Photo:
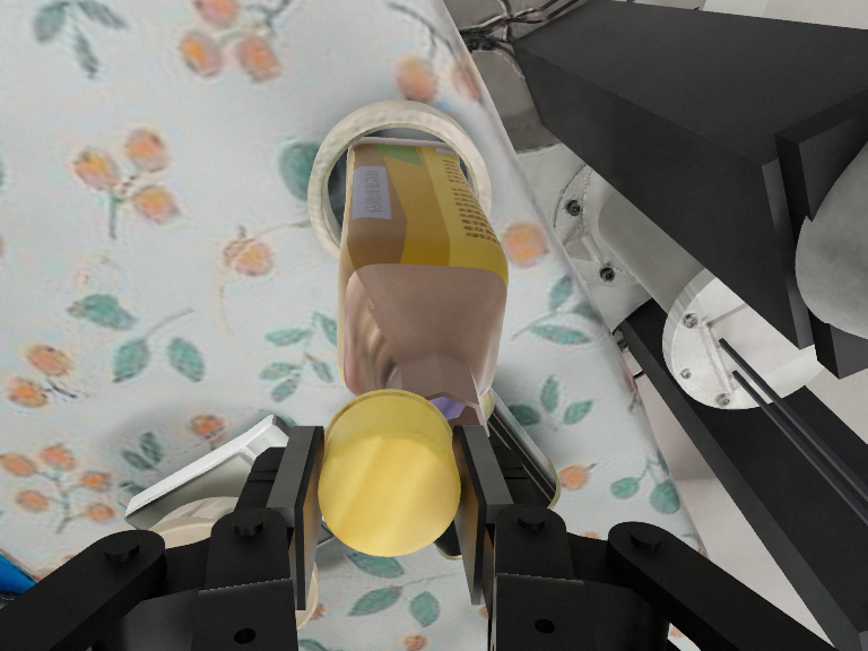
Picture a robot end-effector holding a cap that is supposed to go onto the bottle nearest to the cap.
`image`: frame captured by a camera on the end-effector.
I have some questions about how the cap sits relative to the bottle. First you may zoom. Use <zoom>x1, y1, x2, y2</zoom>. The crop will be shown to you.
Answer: <zoom>240, 260, 600, 620</zoom>
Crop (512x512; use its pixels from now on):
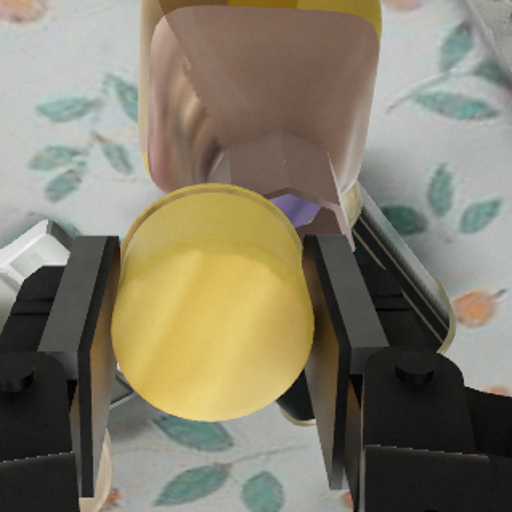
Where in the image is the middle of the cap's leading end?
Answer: (211, 271)
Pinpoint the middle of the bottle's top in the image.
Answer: (282, 248)
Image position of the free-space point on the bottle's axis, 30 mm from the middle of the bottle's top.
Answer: (302, 375)
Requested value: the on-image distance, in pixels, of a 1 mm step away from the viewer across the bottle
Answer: 4.3
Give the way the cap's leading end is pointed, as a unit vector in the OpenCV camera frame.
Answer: [-0.08, -0.24, 0.97]
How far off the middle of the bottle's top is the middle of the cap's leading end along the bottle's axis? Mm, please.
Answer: 5.6 mm
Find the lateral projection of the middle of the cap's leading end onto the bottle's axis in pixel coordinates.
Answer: (285, 269)
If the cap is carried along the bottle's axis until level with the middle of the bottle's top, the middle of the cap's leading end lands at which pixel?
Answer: (210, 250)
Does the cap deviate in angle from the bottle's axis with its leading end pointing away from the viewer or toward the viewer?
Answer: Away
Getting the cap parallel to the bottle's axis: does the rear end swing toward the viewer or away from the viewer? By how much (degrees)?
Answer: 15° away
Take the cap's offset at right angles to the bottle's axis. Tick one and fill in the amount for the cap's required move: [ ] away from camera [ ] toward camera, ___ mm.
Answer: Away from camera, 1.3 mm
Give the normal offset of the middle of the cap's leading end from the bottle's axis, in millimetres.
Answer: 12.9
